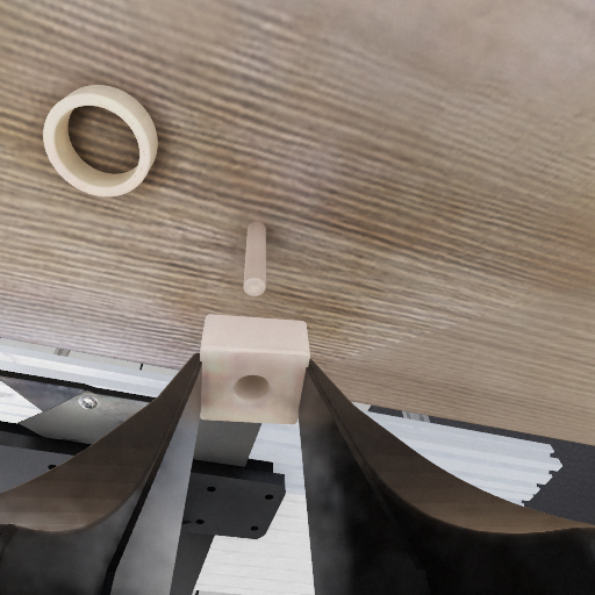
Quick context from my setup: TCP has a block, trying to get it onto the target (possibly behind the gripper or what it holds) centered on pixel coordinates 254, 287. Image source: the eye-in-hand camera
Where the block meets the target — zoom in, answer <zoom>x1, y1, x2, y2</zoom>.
<zoom>180, 220, 380, 420</zoom>
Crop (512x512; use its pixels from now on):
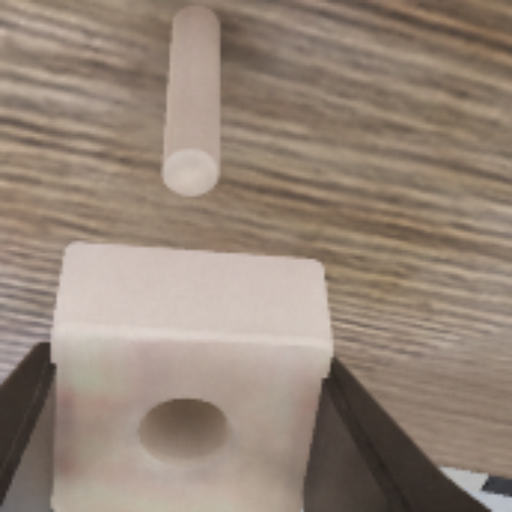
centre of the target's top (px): [190, 173]
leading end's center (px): [186, 344]
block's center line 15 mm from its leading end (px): [184, 431]
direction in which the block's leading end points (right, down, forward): [-0.06, -0.56, 0.83]
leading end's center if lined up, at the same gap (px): [182, 367]
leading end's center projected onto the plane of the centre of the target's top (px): [193, 152]

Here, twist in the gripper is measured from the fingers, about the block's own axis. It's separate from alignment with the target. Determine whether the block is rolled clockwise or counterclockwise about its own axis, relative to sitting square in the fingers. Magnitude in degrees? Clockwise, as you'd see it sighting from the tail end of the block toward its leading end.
clockwise, 1°

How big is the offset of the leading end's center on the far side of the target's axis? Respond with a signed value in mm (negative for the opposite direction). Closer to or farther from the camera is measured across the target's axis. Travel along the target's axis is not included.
-3.8

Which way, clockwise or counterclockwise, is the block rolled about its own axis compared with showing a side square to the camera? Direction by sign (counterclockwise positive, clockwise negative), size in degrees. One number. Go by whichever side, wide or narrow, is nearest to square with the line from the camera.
-4
